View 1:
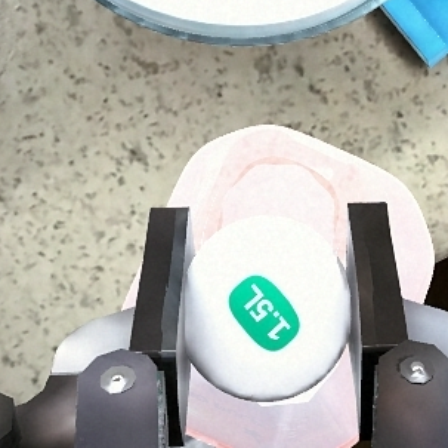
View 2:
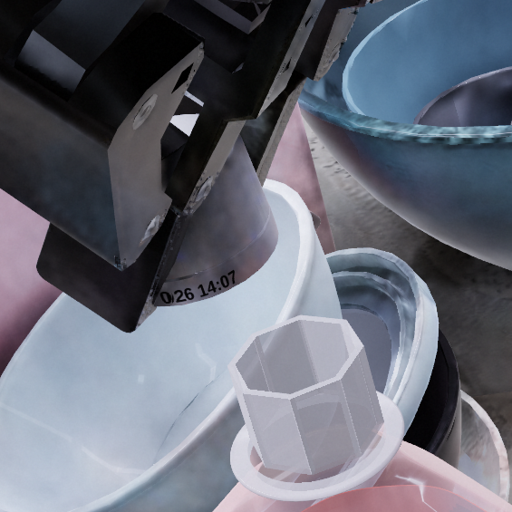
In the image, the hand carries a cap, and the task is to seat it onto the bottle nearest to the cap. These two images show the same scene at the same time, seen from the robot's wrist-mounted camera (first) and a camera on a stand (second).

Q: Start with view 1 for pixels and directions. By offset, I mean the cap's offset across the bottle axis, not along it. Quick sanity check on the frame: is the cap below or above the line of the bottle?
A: Above
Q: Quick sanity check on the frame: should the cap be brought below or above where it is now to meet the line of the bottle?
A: Below
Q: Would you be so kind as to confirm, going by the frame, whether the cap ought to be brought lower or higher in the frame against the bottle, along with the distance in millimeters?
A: Lower, 14.1 mm
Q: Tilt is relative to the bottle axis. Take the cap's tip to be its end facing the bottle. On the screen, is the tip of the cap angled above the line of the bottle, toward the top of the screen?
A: No
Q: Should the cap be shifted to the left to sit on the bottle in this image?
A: No
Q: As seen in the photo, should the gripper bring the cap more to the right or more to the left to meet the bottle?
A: It should bring it more to the right.
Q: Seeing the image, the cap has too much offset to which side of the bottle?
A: The left
